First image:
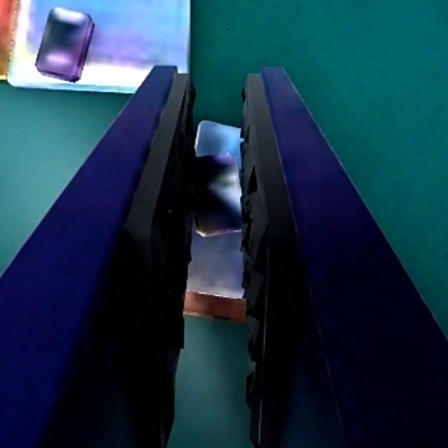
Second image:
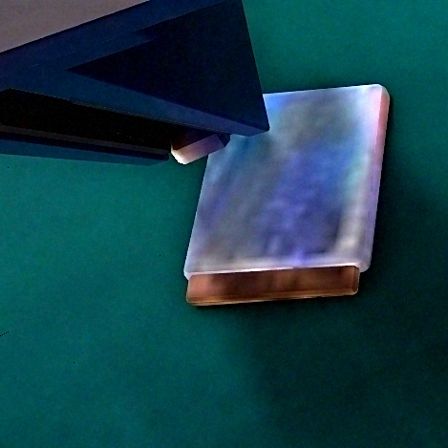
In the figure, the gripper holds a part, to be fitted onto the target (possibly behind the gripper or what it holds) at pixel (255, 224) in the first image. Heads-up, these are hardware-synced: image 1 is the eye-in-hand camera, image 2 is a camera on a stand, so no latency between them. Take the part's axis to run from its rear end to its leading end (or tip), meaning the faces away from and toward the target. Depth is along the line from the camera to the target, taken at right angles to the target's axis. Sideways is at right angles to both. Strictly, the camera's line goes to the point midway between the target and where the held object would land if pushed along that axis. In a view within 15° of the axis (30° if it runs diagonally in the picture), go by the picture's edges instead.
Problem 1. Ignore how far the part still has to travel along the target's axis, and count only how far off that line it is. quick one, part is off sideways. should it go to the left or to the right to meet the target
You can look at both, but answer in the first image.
to the right
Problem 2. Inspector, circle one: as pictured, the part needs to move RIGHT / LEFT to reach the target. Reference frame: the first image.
Right
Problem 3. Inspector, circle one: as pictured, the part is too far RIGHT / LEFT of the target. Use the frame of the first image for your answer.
Left
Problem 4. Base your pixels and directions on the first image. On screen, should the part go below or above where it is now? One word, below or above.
below
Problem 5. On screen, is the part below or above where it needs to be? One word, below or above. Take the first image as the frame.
above
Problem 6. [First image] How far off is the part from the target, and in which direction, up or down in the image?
4.3 mm up
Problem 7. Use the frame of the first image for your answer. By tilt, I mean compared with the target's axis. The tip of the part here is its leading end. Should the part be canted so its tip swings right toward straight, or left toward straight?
Left
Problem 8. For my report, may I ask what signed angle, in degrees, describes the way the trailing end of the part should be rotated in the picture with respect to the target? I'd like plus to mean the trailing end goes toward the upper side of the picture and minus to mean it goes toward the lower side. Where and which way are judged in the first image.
-2°
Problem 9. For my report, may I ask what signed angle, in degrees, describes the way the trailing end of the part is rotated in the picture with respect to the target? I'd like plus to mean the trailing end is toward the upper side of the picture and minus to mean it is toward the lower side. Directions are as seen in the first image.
+2°
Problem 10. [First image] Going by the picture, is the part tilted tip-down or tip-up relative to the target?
tip-down
